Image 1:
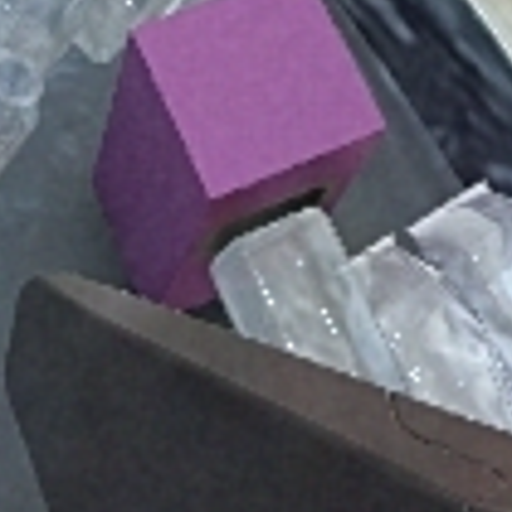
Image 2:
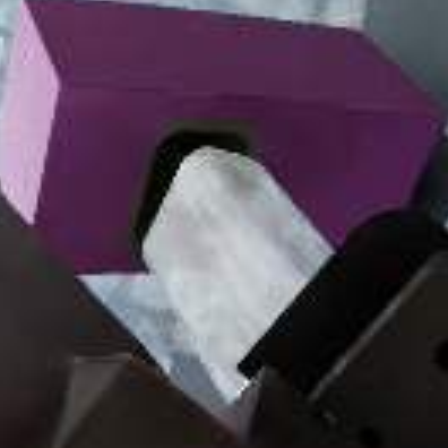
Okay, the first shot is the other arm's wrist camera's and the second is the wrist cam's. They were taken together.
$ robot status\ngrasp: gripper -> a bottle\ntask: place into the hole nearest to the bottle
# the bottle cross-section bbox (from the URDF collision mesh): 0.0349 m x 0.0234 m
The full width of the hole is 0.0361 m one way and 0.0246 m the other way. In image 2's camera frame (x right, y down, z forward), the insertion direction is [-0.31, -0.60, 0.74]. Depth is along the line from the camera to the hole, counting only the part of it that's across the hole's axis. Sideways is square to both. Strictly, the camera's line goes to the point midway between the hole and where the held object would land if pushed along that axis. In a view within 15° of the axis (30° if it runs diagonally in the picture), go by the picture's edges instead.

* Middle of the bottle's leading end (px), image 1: [263, 235]
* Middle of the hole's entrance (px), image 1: [267, 220]
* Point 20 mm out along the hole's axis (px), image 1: [295, 285]
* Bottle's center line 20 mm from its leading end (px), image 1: [294, 299]
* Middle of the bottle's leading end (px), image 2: [198, 208]
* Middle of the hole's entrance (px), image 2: [190, 193]
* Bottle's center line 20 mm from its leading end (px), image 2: [231, 254]
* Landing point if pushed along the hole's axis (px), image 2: [194, 201]
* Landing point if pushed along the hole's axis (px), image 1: [259, 225]
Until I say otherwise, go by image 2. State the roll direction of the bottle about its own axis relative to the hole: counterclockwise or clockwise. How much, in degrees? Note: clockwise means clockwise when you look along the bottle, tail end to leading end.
Clockwise, 13 degrees
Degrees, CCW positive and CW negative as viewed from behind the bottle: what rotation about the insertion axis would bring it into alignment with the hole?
13°
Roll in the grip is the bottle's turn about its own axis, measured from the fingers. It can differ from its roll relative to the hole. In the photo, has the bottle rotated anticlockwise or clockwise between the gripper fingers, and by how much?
It has rotated 14° anticlockwise between the fingers.
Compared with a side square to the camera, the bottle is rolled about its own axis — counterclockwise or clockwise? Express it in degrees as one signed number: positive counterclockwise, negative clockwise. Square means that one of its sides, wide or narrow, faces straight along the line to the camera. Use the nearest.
+35
